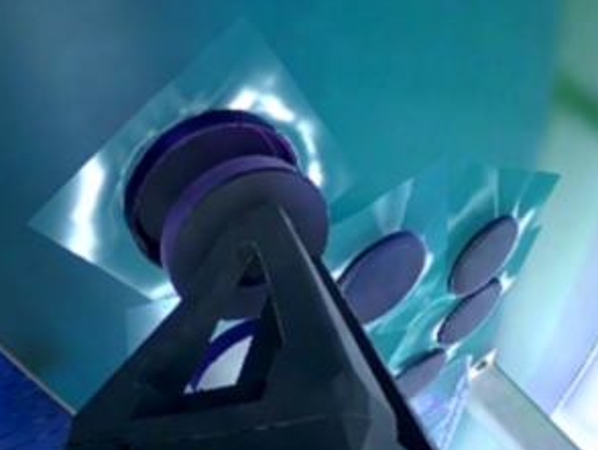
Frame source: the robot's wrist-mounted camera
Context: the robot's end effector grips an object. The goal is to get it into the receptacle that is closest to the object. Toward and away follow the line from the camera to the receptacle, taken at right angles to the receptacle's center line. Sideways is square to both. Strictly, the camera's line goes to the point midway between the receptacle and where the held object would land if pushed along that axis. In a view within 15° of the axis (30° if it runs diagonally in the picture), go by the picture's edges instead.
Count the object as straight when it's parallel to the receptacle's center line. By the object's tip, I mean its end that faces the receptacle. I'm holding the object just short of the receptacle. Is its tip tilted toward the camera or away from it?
Away from the camera.

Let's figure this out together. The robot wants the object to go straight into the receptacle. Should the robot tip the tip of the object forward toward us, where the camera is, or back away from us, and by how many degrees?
Forward toward us, 9 degrees.

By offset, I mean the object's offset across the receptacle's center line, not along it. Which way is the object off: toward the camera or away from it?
Away from the camera, 4.7 mm.
